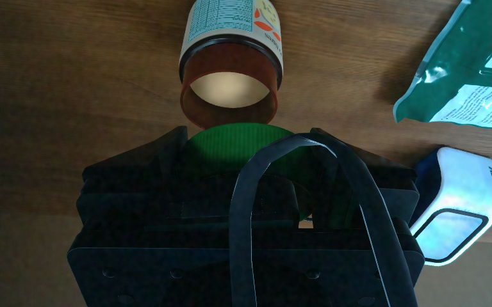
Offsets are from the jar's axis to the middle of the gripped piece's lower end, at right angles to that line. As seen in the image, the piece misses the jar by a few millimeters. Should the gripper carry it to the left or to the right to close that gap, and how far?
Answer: To the left, 11.6 mm

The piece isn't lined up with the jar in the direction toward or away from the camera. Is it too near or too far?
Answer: Too near

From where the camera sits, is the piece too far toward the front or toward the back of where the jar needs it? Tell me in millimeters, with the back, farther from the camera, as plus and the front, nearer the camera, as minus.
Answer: -10.8 mm
